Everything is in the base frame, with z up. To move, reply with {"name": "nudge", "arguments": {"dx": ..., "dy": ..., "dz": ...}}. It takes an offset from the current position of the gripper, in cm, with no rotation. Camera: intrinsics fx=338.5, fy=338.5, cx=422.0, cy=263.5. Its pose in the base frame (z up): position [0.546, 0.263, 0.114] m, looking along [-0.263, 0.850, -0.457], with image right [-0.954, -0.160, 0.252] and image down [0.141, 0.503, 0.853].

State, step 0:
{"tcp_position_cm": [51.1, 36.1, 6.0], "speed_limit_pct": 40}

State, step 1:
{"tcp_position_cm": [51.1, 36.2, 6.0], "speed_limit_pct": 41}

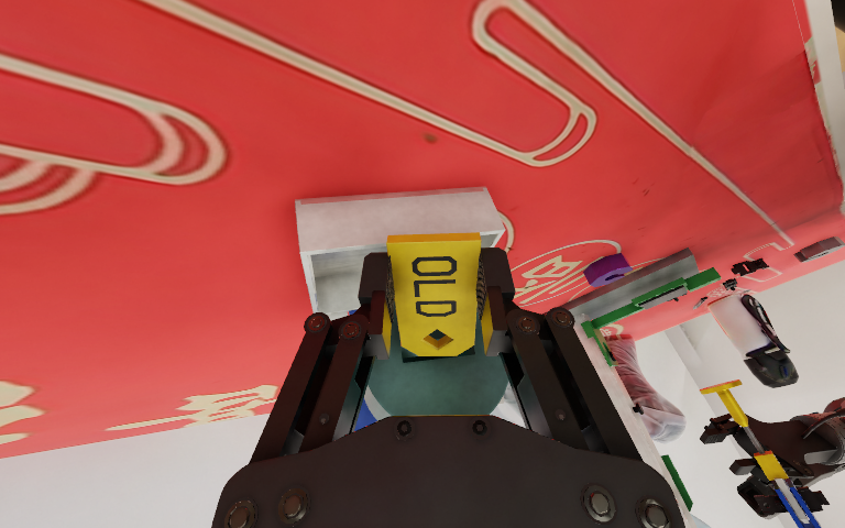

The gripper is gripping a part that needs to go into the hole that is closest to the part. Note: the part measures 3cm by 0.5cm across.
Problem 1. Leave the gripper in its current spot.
{"name": "nudge", "arguments": {"dx": 0.0, "dy": 0.0, "dz": 0.0}}
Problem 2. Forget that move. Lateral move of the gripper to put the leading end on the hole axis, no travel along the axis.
{"name": "nudge", "arguments": {"dx": -0.3, "dy": 0.0, "dz": -0.3}}
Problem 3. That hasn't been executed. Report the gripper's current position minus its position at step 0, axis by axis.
[0.0, 0.1, 0.0]
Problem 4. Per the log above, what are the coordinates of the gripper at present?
[51.1, 36.2, 6.0]
